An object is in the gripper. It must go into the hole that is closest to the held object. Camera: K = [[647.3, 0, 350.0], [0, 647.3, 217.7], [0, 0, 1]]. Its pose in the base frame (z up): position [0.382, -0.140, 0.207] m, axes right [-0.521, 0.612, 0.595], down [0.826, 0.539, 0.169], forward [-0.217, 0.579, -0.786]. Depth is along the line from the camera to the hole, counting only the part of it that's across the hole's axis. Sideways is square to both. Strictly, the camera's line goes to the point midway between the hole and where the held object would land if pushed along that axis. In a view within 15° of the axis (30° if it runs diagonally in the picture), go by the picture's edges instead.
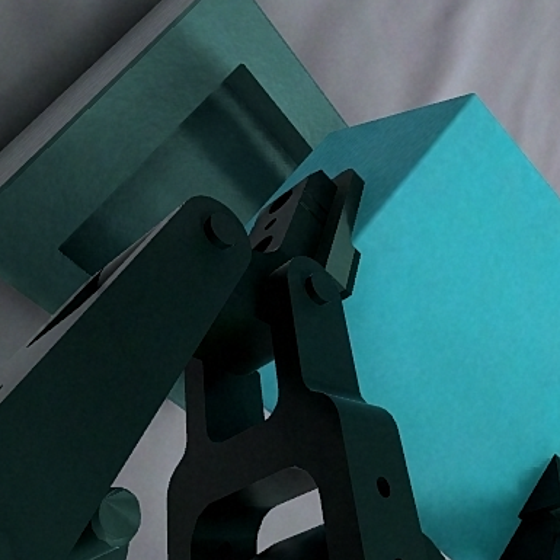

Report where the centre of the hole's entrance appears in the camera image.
(236,232)

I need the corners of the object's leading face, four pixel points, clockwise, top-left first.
(328,129), (471,283), (338,469), (158,321)

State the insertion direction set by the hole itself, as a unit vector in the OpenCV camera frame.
[-0.59, -0.17, 0.79]

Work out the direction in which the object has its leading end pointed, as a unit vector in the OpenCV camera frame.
[-0.45, 0.00, 0.89]

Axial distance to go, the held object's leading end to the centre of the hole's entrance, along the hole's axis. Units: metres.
0.025 m

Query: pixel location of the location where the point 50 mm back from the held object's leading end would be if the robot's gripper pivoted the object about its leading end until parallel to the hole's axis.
(456,358)

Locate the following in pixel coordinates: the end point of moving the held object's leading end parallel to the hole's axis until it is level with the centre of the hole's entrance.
(289,279)

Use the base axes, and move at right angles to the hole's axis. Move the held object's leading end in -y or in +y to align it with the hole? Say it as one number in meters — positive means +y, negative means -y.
-0.026

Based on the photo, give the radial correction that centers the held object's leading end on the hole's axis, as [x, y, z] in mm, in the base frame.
[-2.2, -25.8, 0.0]

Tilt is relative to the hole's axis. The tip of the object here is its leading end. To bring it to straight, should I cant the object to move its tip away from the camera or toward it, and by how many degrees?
Tip toward the camera, 13°

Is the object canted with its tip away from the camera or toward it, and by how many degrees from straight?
Tip away from the camera, 13°

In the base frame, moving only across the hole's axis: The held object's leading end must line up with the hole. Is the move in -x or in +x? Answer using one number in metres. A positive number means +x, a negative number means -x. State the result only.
-0.002

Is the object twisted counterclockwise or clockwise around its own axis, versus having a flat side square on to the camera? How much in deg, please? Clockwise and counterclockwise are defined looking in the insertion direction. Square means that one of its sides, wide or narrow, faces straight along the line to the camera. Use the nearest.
clockwise, 26 degrees

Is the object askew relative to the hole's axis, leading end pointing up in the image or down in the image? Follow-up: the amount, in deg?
down, 5 degrees

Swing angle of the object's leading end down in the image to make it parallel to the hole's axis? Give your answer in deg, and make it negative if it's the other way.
-5

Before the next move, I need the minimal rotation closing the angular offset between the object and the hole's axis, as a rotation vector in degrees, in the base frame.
[-14, 2, 0]

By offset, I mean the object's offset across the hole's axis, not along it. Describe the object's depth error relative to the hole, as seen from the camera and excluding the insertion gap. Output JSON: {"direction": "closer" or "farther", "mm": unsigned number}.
{"direction": "farther", "mm": 25}

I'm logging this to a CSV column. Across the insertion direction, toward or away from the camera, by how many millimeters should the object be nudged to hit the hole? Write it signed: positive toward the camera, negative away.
25

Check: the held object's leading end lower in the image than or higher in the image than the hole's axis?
lower

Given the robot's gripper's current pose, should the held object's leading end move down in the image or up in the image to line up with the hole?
up
